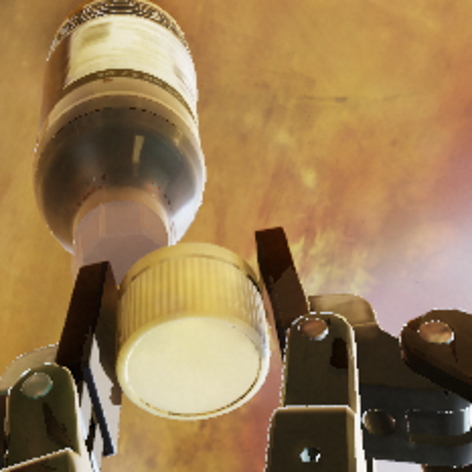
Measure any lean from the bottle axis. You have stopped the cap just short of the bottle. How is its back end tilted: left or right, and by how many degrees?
Left, 3.6°
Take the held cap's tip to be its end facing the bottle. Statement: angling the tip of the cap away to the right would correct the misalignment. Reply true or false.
false
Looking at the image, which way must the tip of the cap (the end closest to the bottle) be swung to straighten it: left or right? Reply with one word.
left
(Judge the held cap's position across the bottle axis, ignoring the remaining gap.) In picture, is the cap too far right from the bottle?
Yes
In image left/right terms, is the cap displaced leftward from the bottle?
No
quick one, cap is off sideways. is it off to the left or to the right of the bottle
to the right
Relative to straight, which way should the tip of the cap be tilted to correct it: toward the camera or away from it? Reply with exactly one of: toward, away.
away
